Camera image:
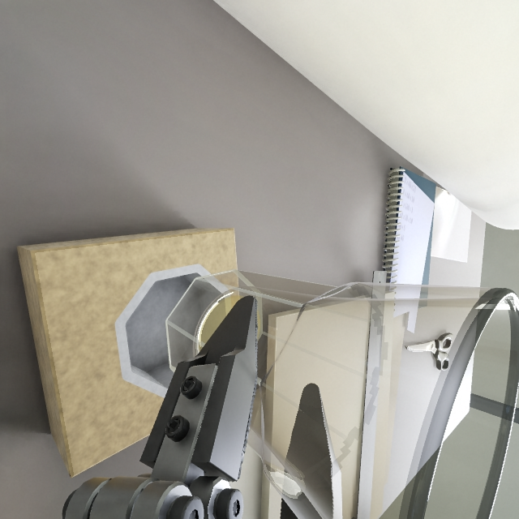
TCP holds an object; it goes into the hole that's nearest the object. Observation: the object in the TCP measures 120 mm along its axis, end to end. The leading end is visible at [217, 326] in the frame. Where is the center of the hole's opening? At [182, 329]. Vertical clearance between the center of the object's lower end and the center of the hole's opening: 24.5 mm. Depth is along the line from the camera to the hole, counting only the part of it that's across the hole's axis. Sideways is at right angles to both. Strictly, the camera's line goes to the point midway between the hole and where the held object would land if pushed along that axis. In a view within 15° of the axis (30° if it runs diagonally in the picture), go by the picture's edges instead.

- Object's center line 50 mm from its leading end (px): [285, 359]
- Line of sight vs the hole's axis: 34°
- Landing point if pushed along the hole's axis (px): [193, 317]

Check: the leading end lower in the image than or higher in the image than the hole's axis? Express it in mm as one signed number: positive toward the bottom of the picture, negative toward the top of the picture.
-8.9

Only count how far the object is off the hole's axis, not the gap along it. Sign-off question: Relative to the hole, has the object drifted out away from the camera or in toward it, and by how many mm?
Out away from the camera, 3.2 mm

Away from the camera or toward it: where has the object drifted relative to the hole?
Away from it
